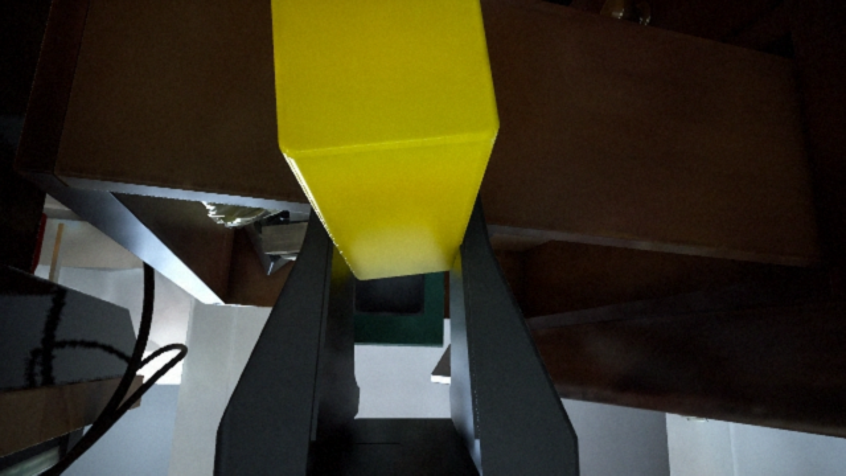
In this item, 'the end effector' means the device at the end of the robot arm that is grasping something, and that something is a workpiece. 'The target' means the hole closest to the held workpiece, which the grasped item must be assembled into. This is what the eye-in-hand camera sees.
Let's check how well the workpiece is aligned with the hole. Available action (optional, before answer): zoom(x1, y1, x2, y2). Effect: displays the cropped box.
zoom(240, 0, 640, 400)
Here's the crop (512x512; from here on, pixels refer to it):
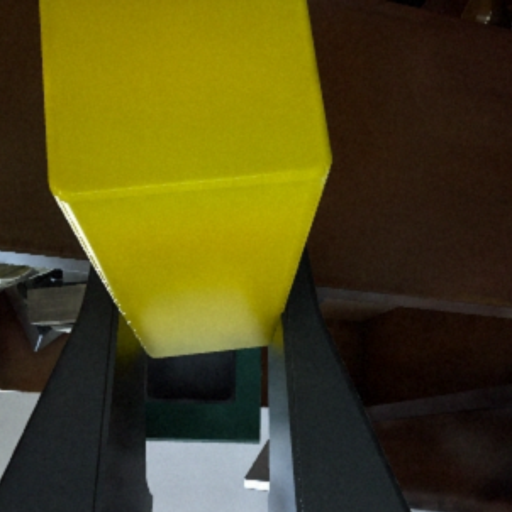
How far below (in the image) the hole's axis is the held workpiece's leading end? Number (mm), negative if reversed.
-0.6
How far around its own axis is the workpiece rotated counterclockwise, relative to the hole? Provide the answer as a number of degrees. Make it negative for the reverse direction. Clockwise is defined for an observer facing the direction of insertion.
8
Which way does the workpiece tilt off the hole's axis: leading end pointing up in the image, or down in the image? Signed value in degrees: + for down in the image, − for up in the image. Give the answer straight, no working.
1
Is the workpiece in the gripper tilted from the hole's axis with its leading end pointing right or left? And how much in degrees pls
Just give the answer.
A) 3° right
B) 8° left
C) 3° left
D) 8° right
C
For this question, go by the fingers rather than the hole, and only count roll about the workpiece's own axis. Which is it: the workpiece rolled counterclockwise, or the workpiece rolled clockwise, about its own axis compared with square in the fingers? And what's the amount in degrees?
counterclockwise, 7°
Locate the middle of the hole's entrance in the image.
[190, 356]
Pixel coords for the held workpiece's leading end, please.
[204, 290]
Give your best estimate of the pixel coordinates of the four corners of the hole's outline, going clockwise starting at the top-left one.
[150, 314], [233, 315], [231, 400], [145, 398]
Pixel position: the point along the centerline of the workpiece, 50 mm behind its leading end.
[196, 197]
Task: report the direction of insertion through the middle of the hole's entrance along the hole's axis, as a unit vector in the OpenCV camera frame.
[0.04, 0.23, 0.97]
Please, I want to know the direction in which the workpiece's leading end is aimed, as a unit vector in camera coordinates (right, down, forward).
[-0.02, 0.25, 0.97]
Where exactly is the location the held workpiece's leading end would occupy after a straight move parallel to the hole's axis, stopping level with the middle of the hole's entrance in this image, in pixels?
[224, 354]
